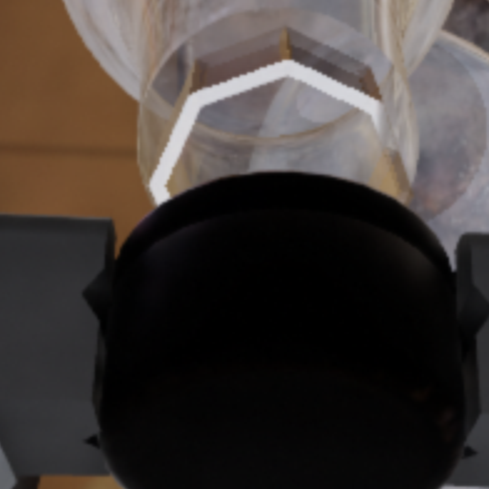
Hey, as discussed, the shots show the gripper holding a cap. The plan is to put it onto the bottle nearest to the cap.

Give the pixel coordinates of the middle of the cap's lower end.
(283, 290)
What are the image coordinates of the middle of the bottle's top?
(282, 190)
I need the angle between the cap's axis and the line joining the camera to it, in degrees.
50°
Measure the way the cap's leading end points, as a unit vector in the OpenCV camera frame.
[-0.01, -0.79, 0.62]
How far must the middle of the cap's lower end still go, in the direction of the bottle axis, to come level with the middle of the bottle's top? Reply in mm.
9 mm
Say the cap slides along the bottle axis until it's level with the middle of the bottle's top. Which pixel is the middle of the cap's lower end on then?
(280, 250)
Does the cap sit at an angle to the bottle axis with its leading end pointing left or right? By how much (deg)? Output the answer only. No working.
Right, 3°
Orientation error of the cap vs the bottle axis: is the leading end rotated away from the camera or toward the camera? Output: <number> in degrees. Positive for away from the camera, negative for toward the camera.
-26
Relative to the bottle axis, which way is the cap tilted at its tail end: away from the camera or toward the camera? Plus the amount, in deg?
Away, 26°
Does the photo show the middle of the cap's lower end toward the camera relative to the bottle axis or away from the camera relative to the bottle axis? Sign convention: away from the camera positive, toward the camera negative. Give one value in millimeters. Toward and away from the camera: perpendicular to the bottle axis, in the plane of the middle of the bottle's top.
6
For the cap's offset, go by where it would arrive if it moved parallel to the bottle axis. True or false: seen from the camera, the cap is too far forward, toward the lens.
False
